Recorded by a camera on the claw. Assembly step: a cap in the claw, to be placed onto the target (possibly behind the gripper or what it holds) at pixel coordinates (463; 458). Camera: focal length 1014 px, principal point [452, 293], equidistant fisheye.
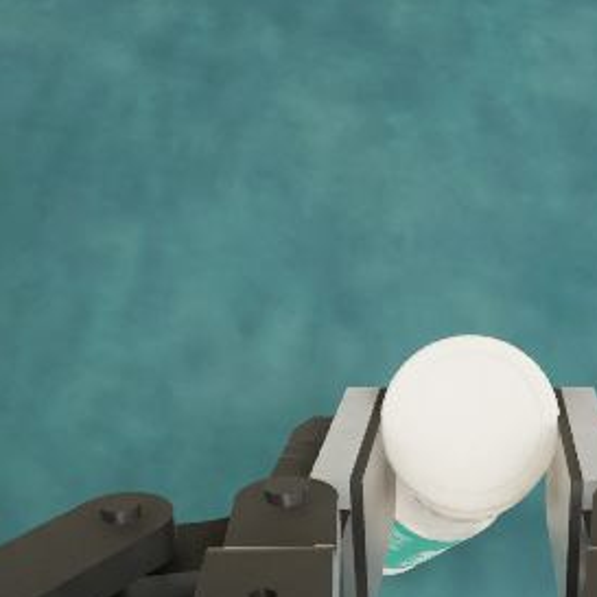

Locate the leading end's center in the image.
[469, 442]

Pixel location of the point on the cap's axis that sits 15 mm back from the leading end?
[469, 431]

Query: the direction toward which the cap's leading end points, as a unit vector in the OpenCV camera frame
[0.02, 0.26, 0.97]

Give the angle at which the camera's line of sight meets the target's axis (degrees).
18°

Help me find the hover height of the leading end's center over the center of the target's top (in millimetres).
3.8 mm

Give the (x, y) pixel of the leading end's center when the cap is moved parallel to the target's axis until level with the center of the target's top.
[464, 447]

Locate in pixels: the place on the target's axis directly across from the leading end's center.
[468, 453]

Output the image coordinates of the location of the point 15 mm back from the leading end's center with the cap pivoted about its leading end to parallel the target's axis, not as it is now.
[493, 420]

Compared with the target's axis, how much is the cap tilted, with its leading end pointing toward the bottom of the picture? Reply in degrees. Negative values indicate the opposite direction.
-7

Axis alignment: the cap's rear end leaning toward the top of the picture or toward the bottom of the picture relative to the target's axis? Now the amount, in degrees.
down, 7°

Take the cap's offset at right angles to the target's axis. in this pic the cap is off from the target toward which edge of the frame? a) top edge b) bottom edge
a

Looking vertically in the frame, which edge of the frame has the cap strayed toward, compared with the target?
The top edge

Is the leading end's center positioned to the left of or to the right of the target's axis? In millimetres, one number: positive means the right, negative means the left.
0.2

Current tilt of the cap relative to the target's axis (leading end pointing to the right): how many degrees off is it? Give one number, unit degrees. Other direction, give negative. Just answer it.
14
